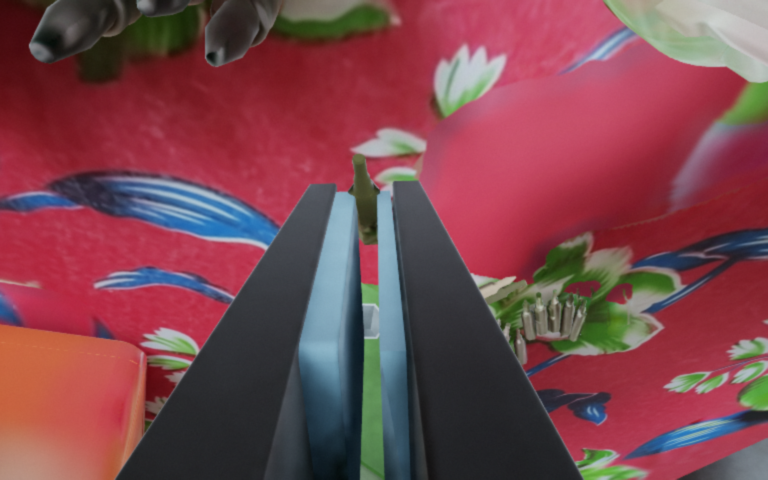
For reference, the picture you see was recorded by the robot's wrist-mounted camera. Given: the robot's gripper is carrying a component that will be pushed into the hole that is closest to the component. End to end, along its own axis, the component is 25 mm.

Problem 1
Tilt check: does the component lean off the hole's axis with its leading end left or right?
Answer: Right
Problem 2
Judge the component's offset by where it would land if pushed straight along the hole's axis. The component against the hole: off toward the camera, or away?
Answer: away
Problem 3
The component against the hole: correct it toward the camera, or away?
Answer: toward the camera
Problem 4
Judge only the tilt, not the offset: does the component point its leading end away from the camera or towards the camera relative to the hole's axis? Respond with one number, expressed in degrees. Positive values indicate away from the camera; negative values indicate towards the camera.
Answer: 10
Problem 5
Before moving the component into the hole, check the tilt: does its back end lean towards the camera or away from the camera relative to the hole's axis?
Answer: Towards
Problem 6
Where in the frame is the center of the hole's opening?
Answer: (363, 320)
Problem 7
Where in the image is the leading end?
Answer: (371, 236)
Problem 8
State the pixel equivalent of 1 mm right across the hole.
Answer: 4.2
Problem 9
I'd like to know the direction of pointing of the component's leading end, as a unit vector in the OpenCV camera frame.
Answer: [0.04, 0.40, 0.91]
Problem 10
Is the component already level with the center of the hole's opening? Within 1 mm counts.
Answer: No
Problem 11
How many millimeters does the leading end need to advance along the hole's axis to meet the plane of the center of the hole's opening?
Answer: 32 mm
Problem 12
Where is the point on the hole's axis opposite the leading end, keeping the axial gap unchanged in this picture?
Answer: (371, 250)
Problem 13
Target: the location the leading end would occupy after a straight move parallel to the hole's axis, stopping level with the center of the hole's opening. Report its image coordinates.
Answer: (363, 309)
